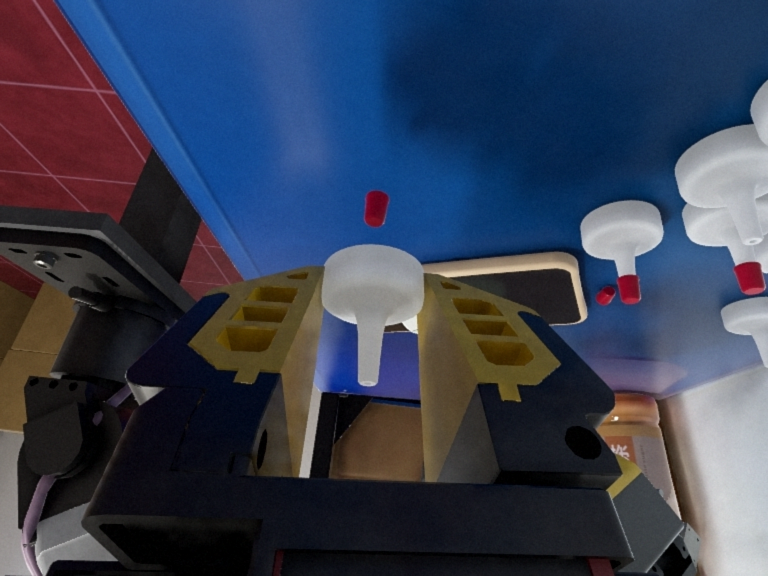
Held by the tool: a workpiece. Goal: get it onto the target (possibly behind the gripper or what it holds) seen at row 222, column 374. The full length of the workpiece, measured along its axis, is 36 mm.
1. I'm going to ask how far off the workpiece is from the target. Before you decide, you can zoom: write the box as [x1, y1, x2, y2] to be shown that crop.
[260, 170, 470, 380]
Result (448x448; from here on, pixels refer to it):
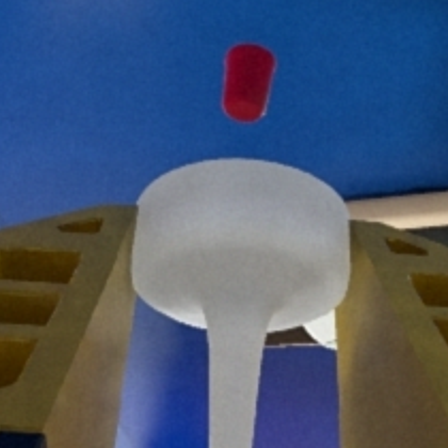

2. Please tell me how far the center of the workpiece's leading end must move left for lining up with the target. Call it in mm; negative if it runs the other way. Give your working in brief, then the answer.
Leading end at (242, 221), target at (243, 112)
Gap along the axis ≈ 20.8 mm
Pushed straight on, it lands at (257, 107)
Its miss has a component of 13.3 px right
Scale that way ≈ 6.23 px/mm
Offset = 13.3 / 6.23 = 2.1 mm
Answer: +2.1

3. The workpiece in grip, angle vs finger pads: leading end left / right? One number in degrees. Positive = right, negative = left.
+1

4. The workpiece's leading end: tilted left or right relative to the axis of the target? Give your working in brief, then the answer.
Leading end at (242, 221)
30 mm back along its center line: (232, 412)
If it were straight, that would be at (217, 416)
The difference has a component of 13.9 px right
At about 7.44 px/mm, that's 13.9 / 7.44 = 1.9 mm
Its tail end leans asin(1.9 / 30) = 4° that way, so its leading end points left
Answer: left

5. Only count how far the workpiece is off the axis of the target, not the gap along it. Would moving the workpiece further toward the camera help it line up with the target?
No

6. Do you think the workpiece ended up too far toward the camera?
Yes

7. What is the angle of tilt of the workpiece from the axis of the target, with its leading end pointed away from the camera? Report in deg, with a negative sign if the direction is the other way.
+5

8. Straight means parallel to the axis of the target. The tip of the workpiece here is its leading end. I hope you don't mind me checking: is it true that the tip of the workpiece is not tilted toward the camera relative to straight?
Yes

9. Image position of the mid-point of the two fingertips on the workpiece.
(240, 242)

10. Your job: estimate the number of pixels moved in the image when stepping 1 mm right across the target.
6.2

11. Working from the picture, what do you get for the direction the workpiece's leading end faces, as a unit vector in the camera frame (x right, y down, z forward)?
[0.03, -0.86, 0.51]

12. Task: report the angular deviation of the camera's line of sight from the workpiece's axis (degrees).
58°

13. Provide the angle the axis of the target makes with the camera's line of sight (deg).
56°

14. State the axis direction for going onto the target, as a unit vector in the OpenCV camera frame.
[0.10, -0.90, 0.43]

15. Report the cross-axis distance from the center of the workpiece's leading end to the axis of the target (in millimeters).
2.9 mm
